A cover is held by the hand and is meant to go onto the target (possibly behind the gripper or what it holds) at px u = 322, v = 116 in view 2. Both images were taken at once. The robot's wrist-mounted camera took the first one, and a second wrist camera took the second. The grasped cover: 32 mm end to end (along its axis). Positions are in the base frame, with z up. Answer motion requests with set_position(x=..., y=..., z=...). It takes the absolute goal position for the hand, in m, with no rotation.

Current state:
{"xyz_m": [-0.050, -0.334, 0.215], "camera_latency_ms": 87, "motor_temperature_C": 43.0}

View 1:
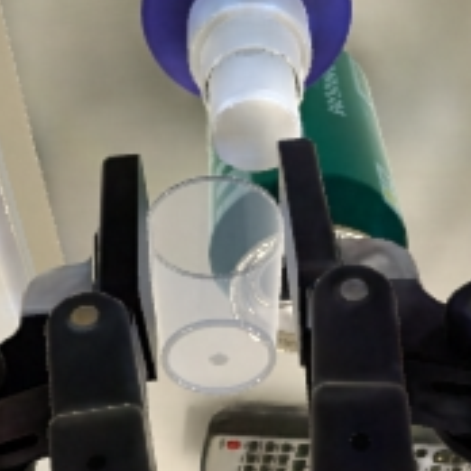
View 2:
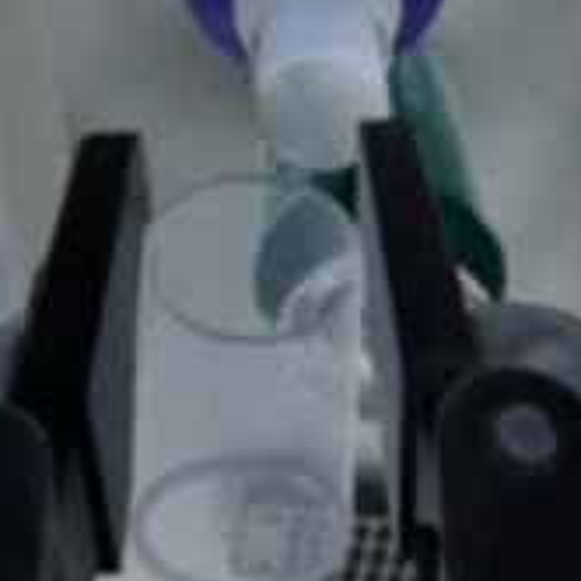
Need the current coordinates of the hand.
[-0.050, -0.334, 0.215]

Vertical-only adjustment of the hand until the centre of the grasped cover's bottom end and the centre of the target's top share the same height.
set_position(x=-0.050, y=-0.334, z=0.198)

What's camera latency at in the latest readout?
87 ms
